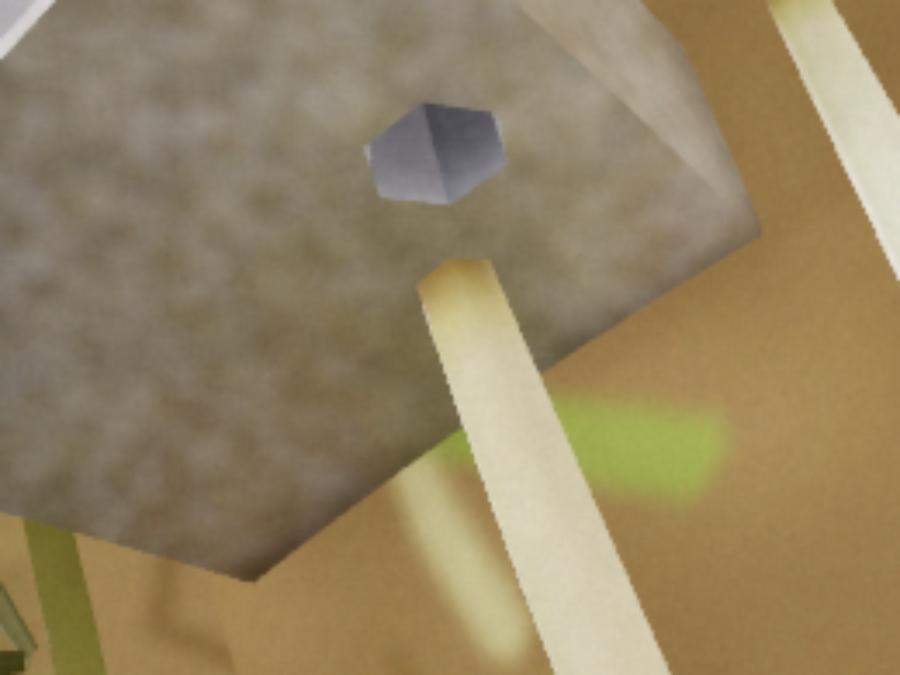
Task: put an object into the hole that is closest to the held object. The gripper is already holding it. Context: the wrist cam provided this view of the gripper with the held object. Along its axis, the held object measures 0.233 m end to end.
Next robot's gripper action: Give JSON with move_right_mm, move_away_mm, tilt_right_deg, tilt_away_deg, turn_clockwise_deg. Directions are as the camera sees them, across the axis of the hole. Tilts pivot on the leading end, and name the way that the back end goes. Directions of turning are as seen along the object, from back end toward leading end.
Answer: {"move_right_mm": 0.8, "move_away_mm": 2.0, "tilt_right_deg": -6, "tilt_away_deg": -1, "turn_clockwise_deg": 0}

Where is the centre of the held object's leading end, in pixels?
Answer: [455, 284]

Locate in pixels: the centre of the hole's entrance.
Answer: [437, 155]

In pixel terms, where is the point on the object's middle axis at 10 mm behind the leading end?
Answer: [521, 440]

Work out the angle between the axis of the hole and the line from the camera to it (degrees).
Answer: 44

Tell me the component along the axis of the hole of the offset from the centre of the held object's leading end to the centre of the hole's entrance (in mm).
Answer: 11.3

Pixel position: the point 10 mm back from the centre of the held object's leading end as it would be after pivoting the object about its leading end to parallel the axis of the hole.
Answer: [499, 445]

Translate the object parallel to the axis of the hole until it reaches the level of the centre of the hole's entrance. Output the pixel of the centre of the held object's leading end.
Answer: [417, 134]
